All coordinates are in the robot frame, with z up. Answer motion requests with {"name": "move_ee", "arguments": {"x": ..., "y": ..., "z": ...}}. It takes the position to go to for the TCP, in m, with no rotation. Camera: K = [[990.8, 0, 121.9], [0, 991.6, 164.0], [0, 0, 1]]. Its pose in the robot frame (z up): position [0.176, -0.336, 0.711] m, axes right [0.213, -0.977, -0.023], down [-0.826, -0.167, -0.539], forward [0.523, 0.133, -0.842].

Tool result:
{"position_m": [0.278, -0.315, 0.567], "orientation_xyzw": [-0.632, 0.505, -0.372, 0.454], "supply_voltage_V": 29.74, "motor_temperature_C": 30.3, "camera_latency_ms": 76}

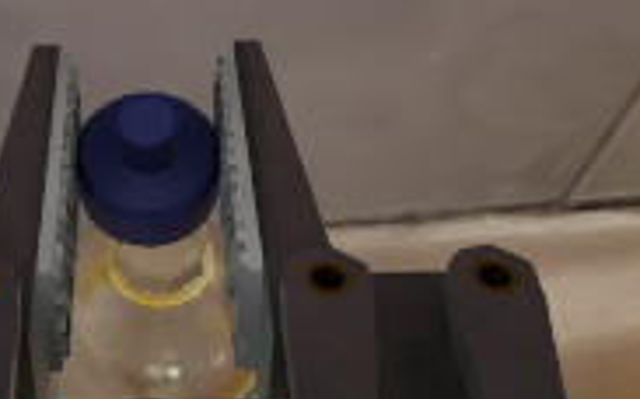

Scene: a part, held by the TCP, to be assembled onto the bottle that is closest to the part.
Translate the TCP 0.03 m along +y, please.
{"name": "move_ee", "arguments": {"x": 0.278, "y": -0.285, "z": 0.567}}
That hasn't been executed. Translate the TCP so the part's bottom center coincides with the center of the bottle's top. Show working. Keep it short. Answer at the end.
Now at [0.278, -0.315, 0.567]
Move by [0.003, -0.002, -0.026]
x: 0.278 + 0.003 = 0.281
y: -0.315 - 0.002 = -0.317
z: 0.567 - 0.026 = 0.541
=> {"name": "move_ee", "arguments": {"x": 0.281, "y": -0.317, "z": 0.541}}
